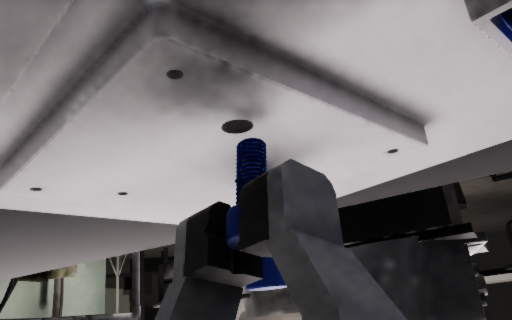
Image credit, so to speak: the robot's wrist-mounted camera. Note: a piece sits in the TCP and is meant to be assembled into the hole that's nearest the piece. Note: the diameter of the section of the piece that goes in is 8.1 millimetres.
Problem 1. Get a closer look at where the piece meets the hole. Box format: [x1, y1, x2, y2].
[210, 80, 330, 200]
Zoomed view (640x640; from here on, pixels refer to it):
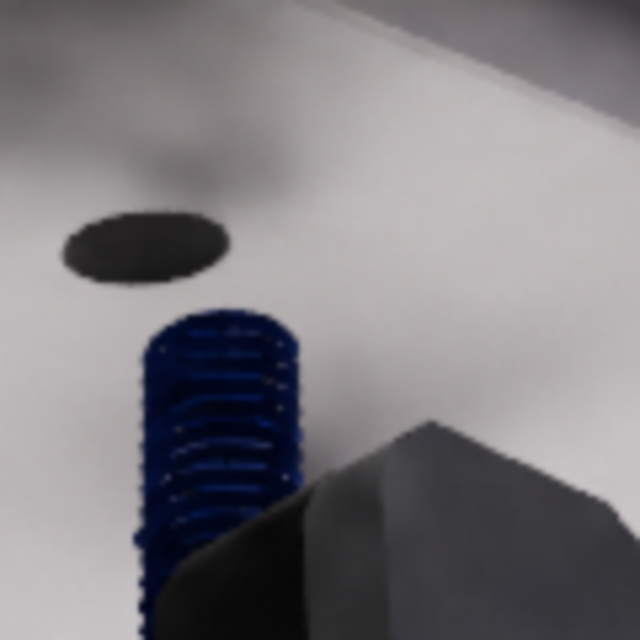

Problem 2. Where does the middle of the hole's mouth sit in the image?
(146, 251)

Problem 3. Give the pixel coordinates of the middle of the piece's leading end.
(220, 348)

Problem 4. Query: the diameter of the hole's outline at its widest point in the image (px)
168 px

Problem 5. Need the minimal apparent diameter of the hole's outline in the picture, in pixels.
72 px

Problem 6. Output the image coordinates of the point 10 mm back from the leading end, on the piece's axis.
(222, 517)

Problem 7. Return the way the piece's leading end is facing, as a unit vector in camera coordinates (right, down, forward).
[-0.01, -0.85, 0.52]

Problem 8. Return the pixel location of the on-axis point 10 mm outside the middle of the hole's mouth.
(162, 425)

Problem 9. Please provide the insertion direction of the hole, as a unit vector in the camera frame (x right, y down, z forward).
[-0.10, -0.93, 0.35]

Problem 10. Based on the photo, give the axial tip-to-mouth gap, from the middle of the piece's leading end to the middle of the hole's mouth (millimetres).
6.7 mm

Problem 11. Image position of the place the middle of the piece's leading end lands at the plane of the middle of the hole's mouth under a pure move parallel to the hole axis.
(208, 230)

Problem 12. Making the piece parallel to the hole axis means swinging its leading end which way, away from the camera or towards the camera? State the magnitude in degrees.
Towards, 11°

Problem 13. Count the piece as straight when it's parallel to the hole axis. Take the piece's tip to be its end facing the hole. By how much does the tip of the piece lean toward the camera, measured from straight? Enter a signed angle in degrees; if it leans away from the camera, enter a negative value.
-11°

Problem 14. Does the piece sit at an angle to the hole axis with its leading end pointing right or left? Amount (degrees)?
Right, 5°

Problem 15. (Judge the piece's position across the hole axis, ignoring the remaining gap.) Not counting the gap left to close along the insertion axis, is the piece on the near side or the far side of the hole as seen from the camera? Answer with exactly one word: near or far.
near
